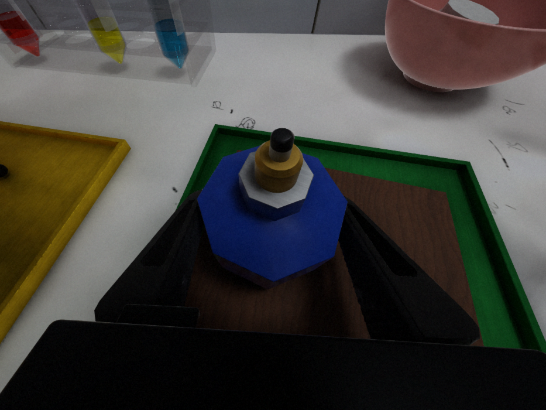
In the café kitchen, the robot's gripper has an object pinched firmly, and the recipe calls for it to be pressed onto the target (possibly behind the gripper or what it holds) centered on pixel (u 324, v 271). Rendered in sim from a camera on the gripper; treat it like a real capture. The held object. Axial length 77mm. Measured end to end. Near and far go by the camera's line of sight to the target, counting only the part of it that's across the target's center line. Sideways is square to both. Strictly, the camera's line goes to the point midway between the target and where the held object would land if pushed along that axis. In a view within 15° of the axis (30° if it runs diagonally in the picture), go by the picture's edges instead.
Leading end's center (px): x=266, y=225
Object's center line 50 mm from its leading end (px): x=274, y=182
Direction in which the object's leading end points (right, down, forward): [0.02, 0.50, 0.87]
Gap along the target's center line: 8.2 mm
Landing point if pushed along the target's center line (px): x=266, y=230

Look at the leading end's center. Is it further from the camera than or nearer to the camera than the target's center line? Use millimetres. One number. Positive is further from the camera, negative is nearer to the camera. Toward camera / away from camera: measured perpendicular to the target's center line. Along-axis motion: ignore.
3.0

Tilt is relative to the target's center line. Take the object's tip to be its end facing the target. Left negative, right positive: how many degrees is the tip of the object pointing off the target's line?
-1.7°

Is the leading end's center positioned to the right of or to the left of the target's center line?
Left

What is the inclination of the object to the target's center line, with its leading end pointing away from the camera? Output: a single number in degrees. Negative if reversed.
2.9
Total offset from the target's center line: 40.0 mm
